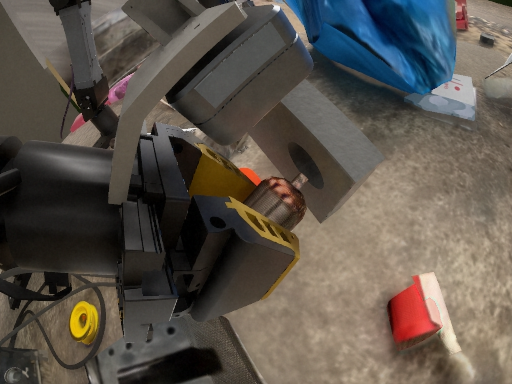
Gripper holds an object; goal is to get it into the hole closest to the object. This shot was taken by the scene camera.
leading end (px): x=304, y=175
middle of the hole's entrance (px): x=305, y=165
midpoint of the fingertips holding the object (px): x=276, y=219
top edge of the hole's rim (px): x=288, y=142
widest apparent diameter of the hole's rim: 57 px
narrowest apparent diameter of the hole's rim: 18 px
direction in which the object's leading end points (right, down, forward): [0.66, -0.73, -0.19]
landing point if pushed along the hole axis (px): x=307, y=173
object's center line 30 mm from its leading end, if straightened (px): x=264, y=204

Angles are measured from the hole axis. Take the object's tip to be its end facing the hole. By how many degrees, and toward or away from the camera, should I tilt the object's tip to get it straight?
16.2 degrees, away from the camera.

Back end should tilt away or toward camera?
toward

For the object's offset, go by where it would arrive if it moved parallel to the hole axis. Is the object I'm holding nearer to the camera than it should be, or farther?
It's farther than it should be.

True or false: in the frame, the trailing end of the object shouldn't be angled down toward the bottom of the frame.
True

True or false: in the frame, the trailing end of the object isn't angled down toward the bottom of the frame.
False
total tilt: 20.1°
